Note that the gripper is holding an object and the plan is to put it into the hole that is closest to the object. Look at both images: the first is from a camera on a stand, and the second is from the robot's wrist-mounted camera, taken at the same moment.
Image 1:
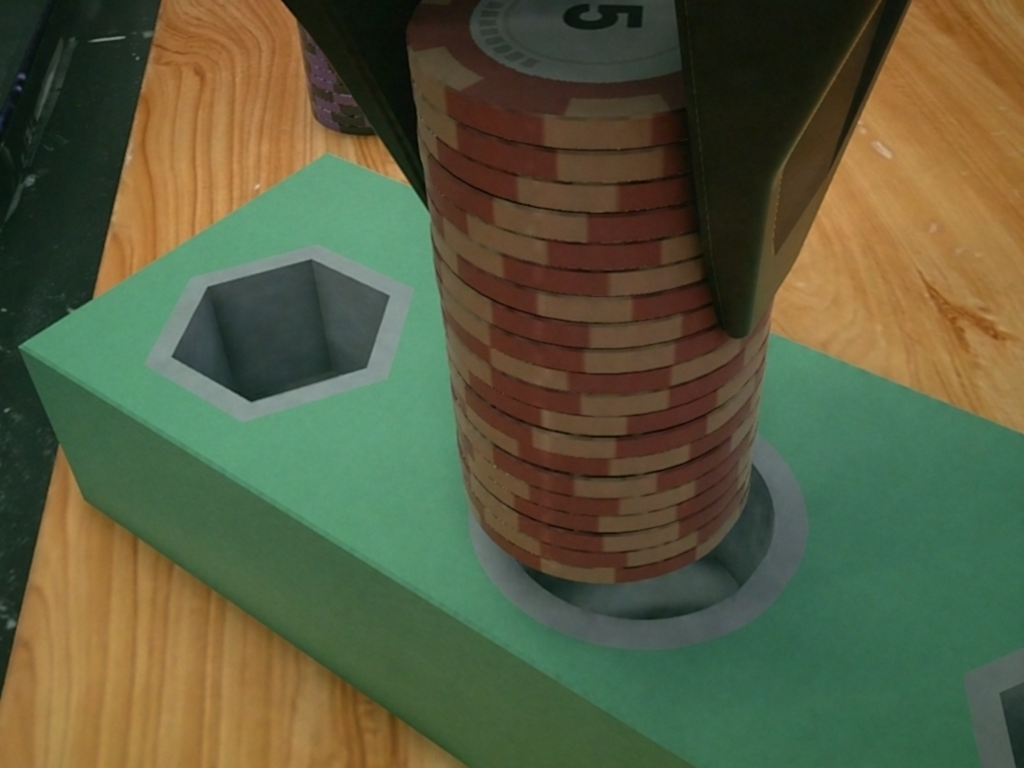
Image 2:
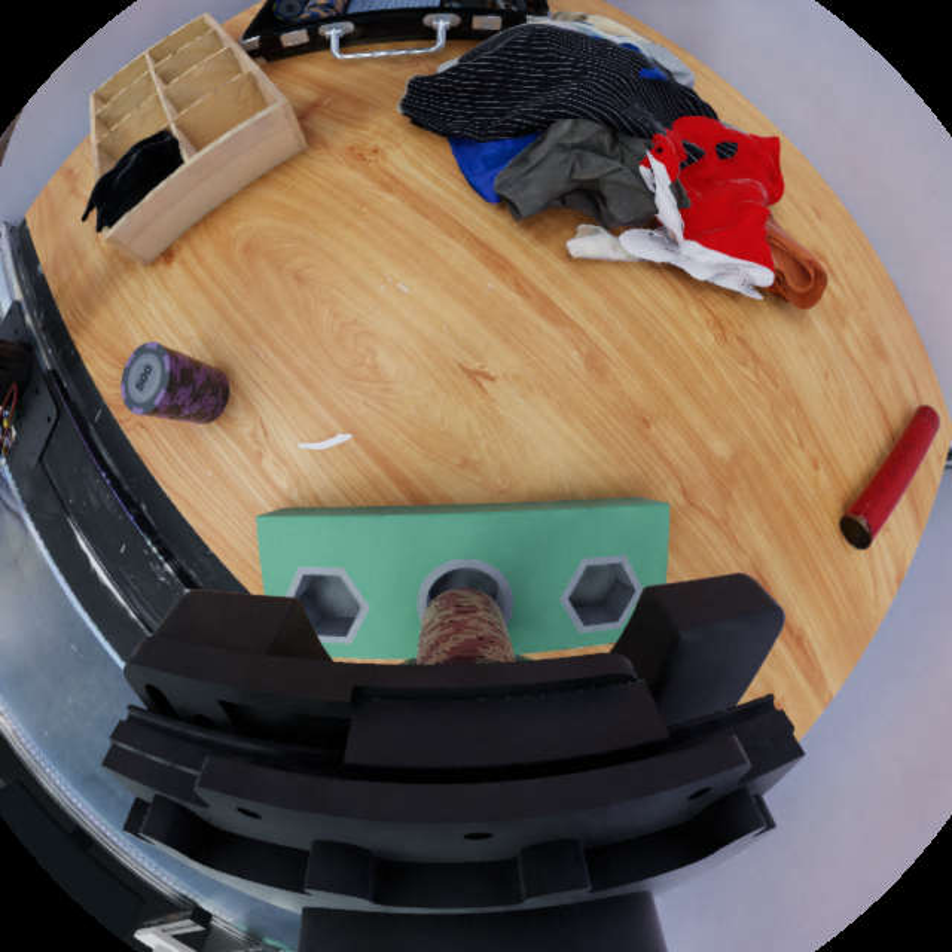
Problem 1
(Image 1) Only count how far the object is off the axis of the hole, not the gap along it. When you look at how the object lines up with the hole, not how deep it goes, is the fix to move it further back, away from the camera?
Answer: Yes
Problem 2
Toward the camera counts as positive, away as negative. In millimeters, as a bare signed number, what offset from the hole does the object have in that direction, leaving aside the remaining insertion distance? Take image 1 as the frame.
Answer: 4.0
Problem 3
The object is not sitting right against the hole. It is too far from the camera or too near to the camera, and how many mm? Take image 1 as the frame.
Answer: Too near to the camera, by 4.0 mm.
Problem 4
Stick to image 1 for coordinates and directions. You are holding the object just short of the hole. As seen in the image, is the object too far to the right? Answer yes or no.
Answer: No
